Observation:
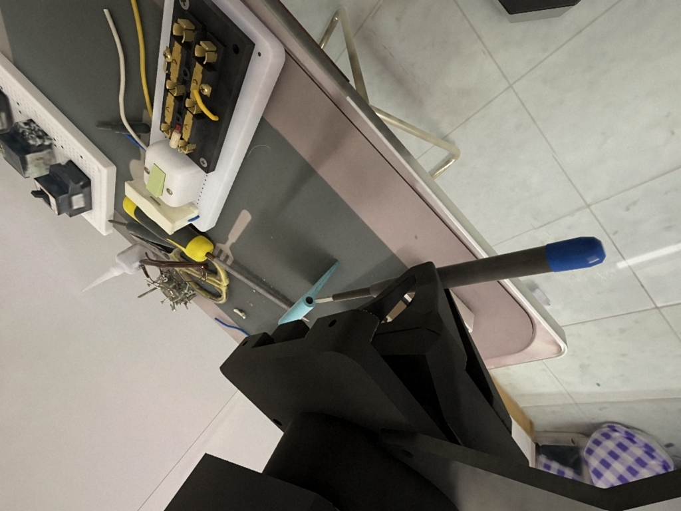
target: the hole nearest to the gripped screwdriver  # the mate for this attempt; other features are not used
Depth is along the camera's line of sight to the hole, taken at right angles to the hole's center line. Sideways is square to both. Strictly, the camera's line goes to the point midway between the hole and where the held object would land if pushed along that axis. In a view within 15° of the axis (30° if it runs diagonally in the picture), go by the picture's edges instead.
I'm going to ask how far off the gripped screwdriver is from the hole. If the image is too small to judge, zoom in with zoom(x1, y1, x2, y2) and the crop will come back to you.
zoom(270, 260, 370, 360)
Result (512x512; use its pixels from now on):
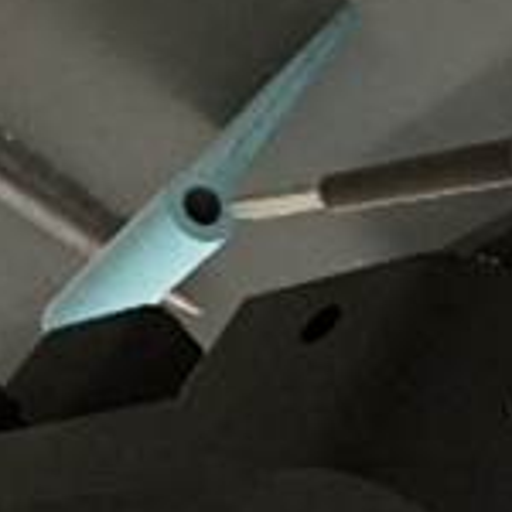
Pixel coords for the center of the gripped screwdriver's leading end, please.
(230, 210)
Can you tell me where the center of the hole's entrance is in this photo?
(202, 206)
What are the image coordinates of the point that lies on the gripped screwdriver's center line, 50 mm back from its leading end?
(422, 175)
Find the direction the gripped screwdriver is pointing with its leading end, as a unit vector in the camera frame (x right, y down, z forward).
[-0.62, 0.22, 0.75]
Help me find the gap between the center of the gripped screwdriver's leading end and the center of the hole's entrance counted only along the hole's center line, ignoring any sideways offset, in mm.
3.4 mm
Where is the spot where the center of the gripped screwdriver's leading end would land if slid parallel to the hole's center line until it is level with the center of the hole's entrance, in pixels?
(221, 218)
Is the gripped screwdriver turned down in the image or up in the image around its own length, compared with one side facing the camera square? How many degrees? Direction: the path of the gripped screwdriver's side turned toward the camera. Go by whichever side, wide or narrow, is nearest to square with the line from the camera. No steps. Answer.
down, 36°
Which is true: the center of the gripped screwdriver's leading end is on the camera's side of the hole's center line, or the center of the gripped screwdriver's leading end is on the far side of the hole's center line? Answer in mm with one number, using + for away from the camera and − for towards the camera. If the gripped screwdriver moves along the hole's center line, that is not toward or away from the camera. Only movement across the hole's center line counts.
+1.2
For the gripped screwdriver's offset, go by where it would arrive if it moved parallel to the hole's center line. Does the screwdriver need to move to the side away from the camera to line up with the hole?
No
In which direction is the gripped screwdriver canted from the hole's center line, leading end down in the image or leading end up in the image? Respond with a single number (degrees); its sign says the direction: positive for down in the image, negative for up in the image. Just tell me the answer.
-17
